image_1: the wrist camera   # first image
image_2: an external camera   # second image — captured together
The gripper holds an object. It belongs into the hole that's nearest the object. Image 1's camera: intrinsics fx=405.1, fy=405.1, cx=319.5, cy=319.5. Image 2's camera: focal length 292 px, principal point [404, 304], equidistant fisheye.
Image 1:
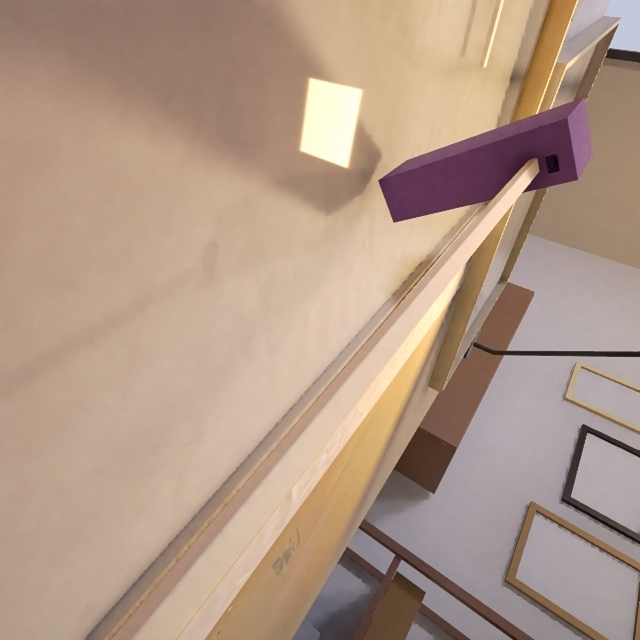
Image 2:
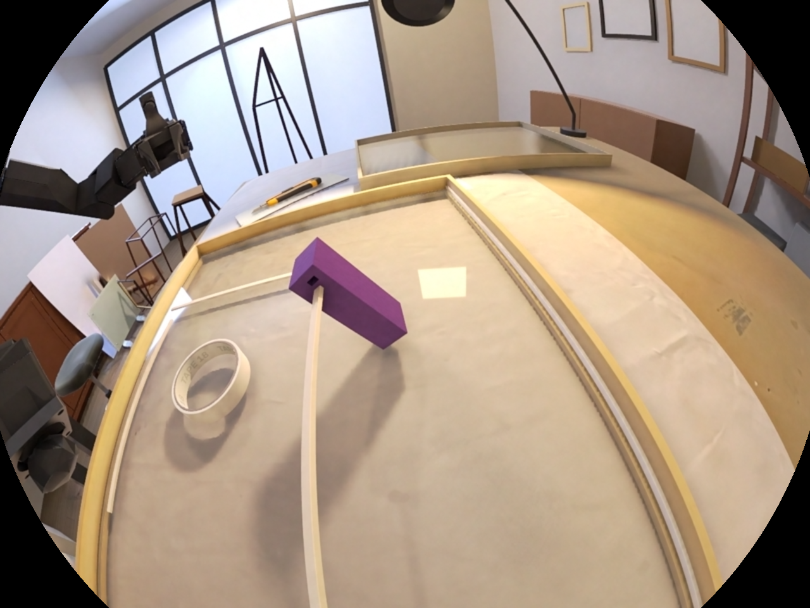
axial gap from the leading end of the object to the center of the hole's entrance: 1.4 mm
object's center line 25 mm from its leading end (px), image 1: [517, 186]
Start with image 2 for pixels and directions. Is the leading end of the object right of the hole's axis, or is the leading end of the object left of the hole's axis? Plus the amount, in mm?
4.3 mm right
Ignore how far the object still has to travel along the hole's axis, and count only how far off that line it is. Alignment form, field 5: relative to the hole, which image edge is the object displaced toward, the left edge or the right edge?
Right edge
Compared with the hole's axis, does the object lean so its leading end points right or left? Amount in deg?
1° right
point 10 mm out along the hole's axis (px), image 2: [311, 291]
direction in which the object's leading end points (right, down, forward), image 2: [-0.16, -0.66, 0.74]
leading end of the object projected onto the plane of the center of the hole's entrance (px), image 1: [534, 164]
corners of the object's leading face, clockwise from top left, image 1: [528, 159], [537, 157], [539, 171], [531, 173]
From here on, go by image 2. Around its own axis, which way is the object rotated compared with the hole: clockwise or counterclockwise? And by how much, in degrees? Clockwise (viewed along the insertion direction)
1° clockwise
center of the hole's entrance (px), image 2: [312, 280]
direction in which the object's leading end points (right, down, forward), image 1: [0.58, -0.55, 0.61]
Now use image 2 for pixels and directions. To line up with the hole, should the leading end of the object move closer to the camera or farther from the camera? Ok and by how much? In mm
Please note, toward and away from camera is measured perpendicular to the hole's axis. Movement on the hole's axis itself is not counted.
4.9 mm closer
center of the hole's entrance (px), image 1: [552, 163]
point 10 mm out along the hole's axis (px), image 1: [546, 172]
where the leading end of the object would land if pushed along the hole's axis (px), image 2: [319, 287]
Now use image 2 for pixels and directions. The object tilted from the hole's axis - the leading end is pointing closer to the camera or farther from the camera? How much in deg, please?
0°
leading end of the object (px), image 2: [318, 289]
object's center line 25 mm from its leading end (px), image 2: [316, 317]
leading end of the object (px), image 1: [534, 165]
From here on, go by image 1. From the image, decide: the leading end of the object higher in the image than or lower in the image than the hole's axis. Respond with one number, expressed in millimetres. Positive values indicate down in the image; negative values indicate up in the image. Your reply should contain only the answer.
1.8
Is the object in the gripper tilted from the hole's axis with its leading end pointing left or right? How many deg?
0°
